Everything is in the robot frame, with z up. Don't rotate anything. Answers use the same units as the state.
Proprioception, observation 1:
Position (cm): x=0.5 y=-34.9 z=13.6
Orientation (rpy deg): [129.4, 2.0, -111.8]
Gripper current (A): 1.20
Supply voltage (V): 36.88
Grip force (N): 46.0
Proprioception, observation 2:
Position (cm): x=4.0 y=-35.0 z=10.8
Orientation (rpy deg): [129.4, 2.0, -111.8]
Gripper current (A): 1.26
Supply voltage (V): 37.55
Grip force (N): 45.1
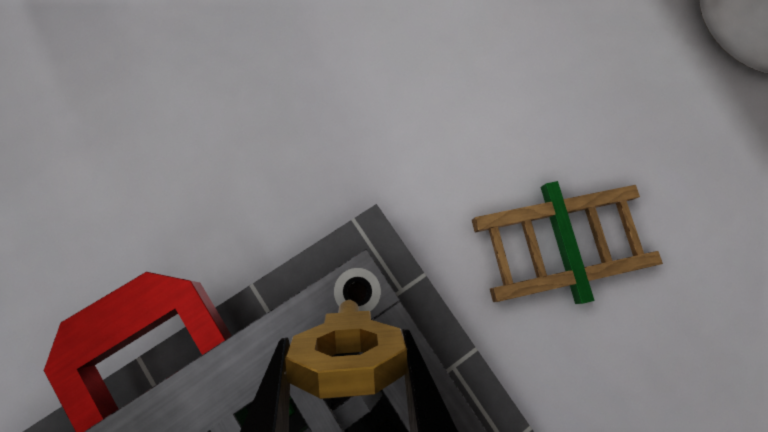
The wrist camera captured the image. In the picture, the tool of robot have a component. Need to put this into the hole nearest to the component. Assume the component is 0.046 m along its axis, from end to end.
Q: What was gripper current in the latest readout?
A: 1.26 A
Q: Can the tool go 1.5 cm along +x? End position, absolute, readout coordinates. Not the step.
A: x=5.5 y=-35.0 z=10.8
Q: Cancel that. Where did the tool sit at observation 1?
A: x=0.5 y=-34.9 z=13.6
